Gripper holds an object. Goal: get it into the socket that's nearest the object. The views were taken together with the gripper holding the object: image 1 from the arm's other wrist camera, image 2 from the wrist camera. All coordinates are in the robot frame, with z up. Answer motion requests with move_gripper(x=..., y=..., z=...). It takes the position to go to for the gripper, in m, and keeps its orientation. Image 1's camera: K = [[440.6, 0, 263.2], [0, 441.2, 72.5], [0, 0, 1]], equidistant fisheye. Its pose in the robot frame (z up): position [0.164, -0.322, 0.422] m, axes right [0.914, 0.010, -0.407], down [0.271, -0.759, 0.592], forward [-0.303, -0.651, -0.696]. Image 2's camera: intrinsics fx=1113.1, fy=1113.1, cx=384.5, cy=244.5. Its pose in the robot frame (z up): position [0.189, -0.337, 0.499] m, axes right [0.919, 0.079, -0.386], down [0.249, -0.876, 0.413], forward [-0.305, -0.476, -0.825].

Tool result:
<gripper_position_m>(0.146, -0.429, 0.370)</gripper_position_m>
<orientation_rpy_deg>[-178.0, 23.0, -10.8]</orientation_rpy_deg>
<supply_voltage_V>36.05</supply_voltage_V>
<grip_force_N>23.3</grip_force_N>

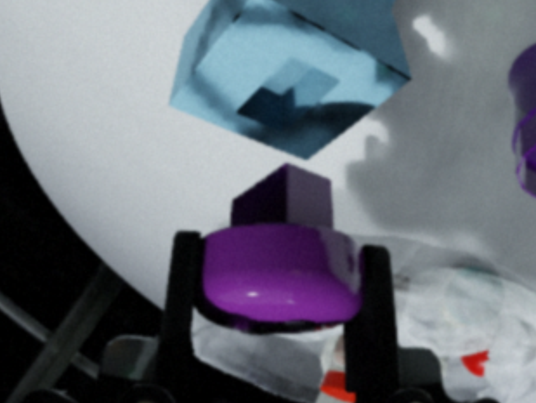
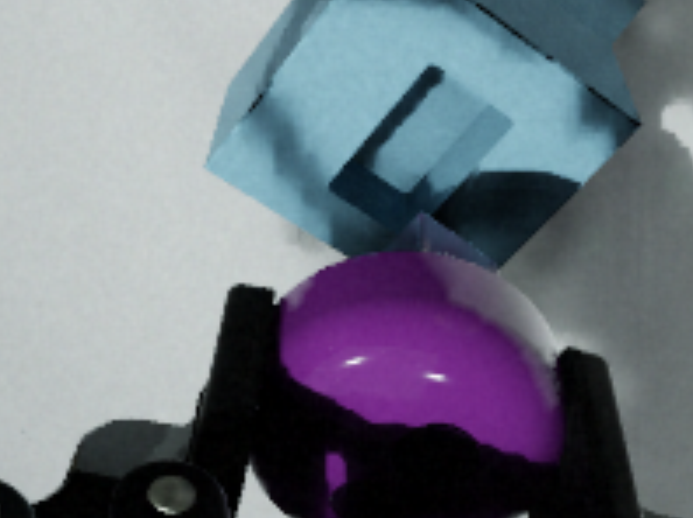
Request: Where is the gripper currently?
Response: (0.146, -0.429, 0.370)

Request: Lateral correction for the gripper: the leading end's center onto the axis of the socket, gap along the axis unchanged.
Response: move_gripper(x=0.148, y=-0.419, z=0.370)
